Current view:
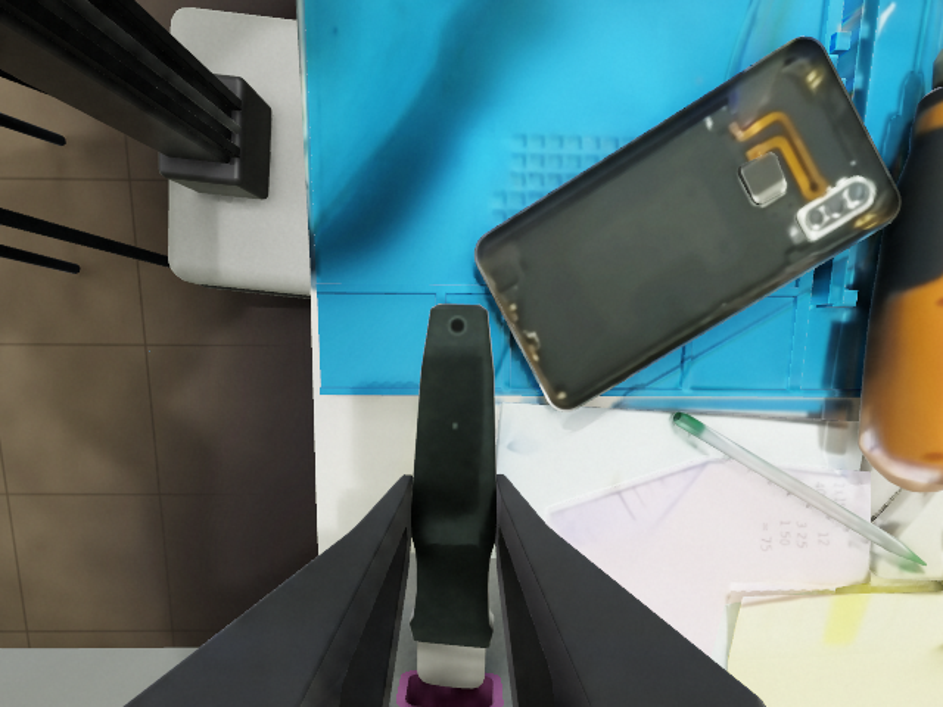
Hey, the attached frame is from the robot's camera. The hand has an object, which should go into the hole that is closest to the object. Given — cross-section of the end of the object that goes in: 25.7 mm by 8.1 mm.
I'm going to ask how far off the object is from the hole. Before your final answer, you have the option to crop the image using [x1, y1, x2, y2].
[210, 287, 630, 707]
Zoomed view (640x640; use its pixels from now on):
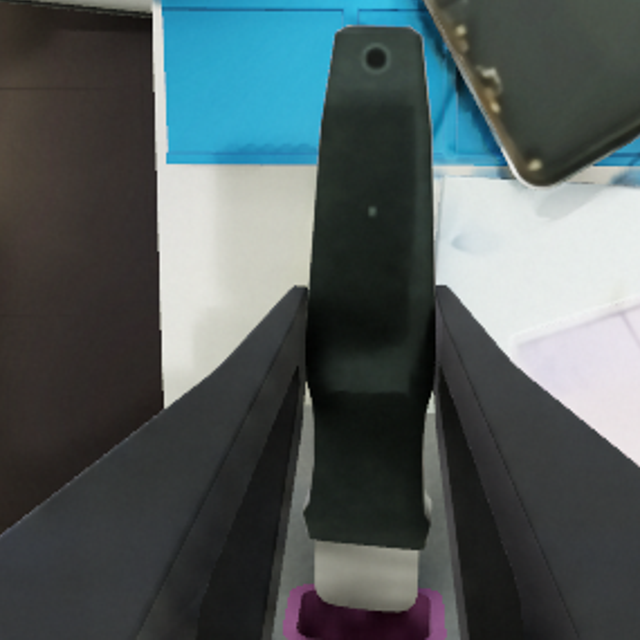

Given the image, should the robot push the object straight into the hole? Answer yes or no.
No. Twist the object 4.9° counterclockwise, as seen from its back end. Then guide it straight in.

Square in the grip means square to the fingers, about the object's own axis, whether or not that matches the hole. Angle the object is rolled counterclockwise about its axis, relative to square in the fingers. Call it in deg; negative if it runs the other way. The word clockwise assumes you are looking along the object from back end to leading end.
-6.6

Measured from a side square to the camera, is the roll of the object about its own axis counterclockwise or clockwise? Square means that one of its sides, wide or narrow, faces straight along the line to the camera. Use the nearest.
clockwise
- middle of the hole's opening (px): x=365, y=613
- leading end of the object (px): x=365, y=608
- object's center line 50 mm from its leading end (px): x=371, y=382
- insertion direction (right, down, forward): [-0.04, 0.99, 0.11]
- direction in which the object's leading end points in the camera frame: [-0.03, 0.99, 0.10]
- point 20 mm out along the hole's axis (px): x=368, y=527
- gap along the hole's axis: 1.8 mm
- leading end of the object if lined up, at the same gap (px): x=365, y=606
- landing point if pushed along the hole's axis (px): x=364, y=616
